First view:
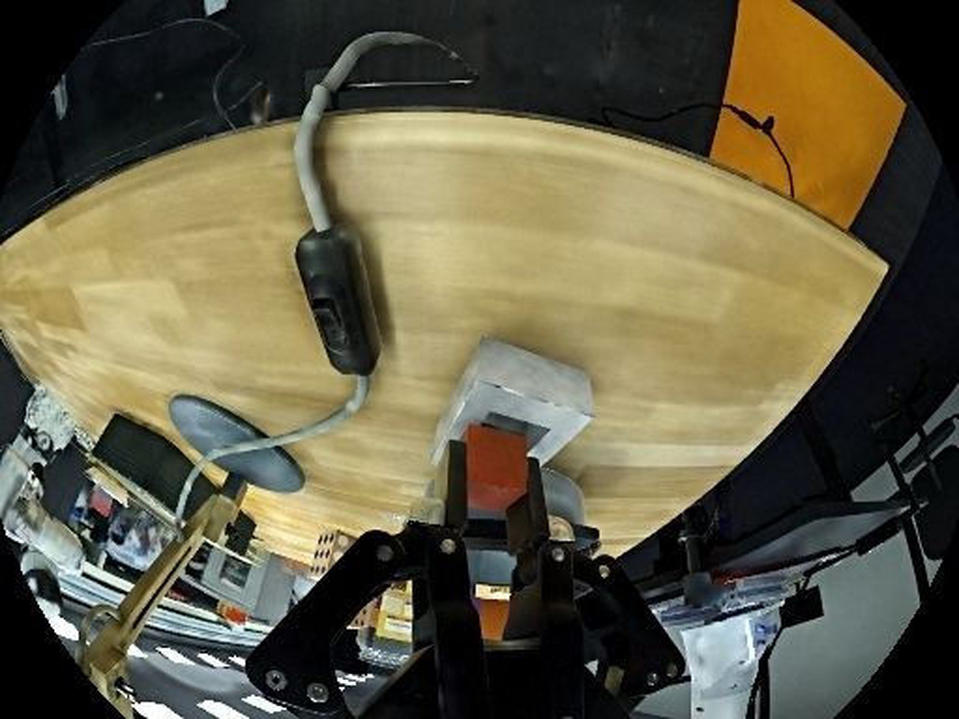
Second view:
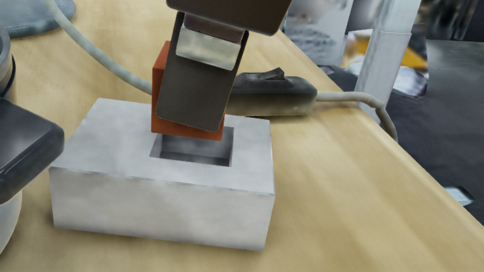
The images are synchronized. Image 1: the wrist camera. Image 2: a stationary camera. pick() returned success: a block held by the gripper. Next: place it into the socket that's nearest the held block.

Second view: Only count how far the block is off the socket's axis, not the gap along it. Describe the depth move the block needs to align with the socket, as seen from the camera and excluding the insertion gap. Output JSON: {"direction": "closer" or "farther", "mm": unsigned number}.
{"direction": "closer", "mm": 8}
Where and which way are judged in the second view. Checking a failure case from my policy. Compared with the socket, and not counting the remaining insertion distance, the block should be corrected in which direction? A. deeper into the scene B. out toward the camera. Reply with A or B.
B
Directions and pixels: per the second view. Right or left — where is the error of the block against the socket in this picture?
Left
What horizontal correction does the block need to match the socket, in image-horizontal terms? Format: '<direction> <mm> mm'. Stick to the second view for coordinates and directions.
right 2 mm
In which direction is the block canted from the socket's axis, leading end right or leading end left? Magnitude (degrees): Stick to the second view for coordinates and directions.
1° right
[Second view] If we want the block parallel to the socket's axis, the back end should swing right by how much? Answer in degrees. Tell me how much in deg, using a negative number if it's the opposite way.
1
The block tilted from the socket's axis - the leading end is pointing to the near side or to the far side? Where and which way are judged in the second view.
far side
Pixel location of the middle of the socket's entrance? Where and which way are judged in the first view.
(507, 437)
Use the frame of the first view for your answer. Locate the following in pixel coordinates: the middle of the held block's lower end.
(487, 444)
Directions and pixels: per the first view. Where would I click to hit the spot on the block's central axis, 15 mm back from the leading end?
(486, 475)
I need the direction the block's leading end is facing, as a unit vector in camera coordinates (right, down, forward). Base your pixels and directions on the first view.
[0.05, -0.71, 0.70]
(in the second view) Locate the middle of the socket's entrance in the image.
(194, 140)
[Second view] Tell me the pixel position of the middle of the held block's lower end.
(190, 119)
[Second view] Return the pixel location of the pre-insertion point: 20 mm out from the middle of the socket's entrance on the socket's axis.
(199, 92)
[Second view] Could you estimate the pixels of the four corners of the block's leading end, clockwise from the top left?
(163, 99), (225, 107), (221, 141), (150, 133)
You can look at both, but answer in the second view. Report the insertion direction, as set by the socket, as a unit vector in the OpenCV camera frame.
[-0.14, 0.86, 0.50]
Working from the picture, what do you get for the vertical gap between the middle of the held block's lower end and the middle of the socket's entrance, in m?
0.004
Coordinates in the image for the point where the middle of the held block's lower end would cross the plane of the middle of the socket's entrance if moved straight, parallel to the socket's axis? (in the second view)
(189, 129)
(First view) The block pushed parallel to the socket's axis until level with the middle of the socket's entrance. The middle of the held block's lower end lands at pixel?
(488, 435)
